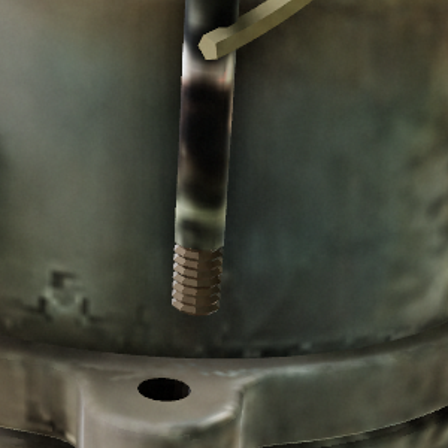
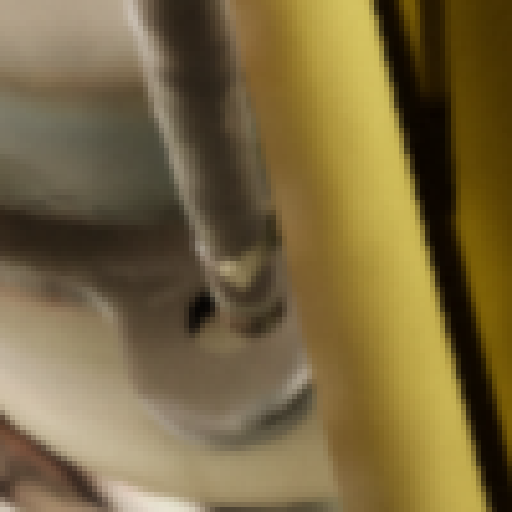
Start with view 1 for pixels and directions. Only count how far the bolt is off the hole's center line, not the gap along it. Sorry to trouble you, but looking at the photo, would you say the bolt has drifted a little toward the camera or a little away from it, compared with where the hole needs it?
toward

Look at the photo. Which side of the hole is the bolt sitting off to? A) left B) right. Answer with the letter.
B

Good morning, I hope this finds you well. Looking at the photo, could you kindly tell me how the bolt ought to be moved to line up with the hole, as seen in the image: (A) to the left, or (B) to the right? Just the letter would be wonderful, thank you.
A
